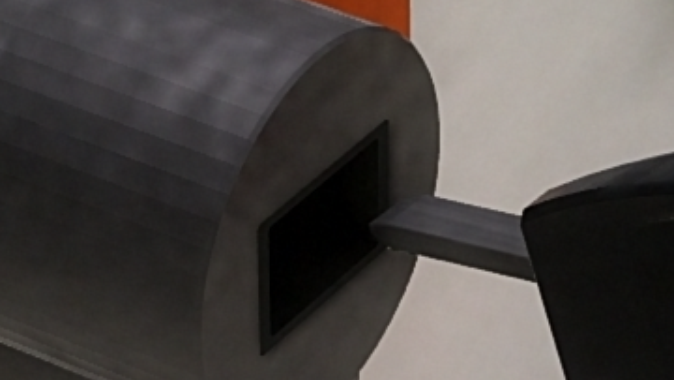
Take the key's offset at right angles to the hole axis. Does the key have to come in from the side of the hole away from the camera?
Yes

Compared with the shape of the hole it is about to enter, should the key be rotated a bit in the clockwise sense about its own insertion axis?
No

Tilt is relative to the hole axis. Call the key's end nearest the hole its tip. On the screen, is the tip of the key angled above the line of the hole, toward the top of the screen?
No

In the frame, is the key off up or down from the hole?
up

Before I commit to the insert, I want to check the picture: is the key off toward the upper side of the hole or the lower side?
It's off toward the upper side in the picture.

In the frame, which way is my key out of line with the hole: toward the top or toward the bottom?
top

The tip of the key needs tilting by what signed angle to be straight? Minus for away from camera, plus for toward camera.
+5.5°

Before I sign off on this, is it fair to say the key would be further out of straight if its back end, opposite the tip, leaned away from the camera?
No

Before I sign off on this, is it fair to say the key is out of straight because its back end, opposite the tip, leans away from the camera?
No
